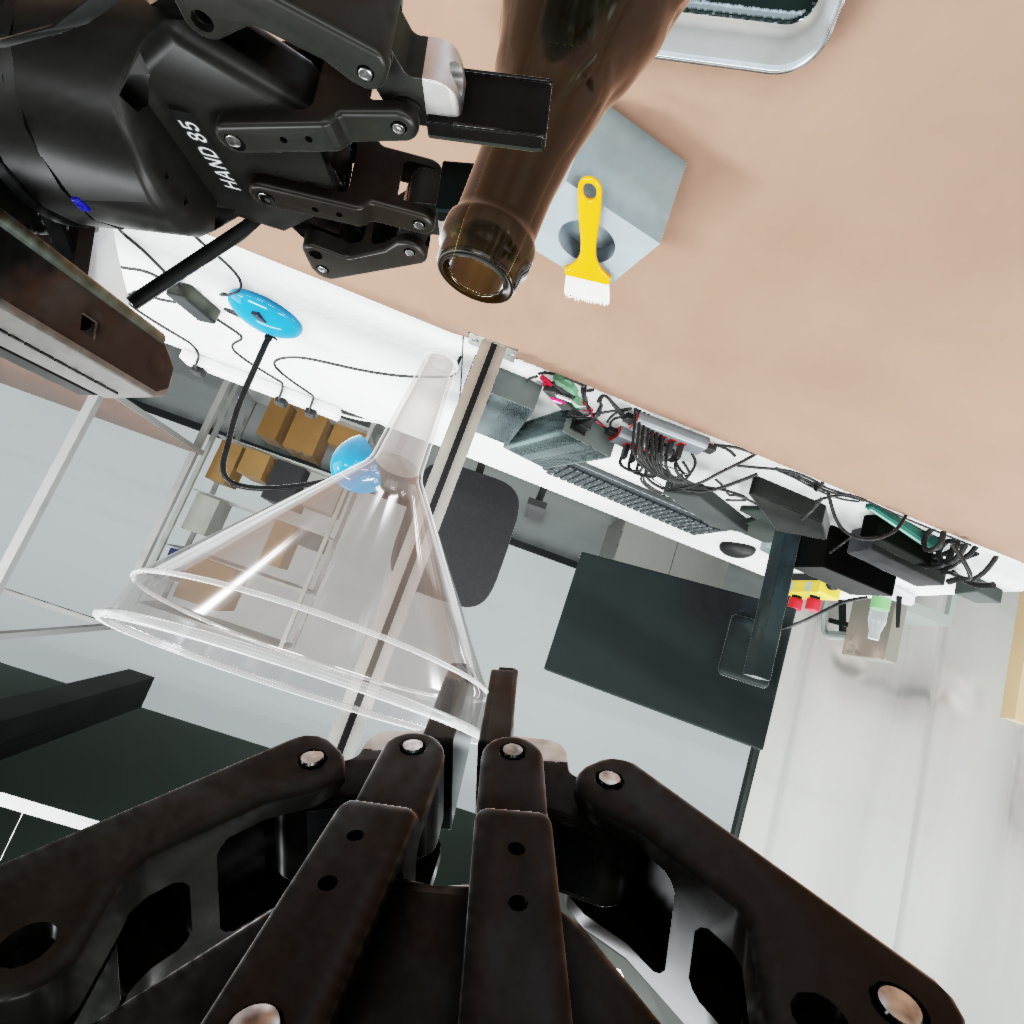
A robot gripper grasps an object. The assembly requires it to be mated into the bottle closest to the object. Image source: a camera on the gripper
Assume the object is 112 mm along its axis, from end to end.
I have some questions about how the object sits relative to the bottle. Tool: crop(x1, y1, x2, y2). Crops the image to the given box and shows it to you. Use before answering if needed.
crop(320, 260, 580, 520)
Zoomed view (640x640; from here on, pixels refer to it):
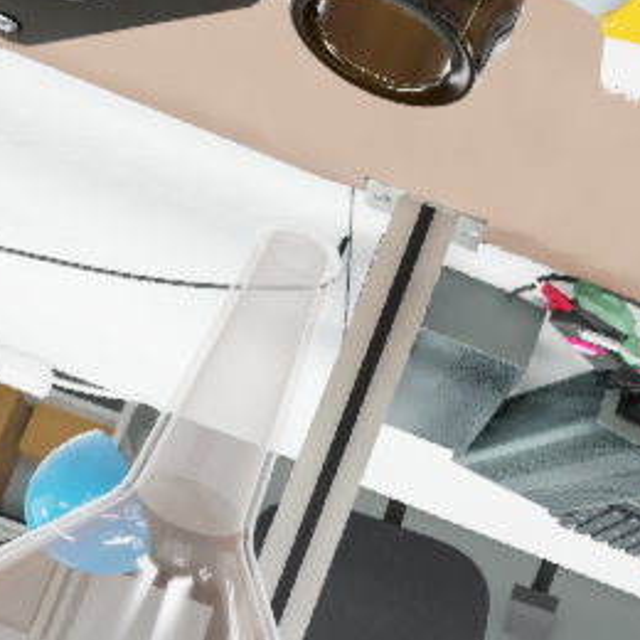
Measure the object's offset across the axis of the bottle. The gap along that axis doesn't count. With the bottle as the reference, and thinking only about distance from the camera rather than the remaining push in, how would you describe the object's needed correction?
Closer to the camera
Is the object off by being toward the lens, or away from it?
Away from the lens, 3.0 mm.
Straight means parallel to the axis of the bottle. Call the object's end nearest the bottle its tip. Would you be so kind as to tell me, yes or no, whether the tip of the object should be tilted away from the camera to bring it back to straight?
No
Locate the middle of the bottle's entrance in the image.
(382, 44)
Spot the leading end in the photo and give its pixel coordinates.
(299, 247)
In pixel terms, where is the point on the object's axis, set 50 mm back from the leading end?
(167, 554)
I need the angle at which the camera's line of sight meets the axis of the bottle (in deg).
59°
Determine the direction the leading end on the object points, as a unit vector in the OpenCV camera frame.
[0.27, -0.86, 0.42]
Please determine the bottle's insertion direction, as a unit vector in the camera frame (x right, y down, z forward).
[0.32, -0.93, 0.19]
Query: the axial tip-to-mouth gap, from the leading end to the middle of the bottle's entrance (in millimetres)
31.3 mm
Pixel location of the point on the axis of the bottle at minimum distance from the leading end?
(304, 240)
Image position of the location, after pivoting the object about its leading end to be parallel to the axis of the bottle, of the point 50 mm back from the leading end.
(166, 582)
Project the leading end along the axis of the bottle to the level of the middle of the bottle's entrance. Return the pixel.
(376, 54)
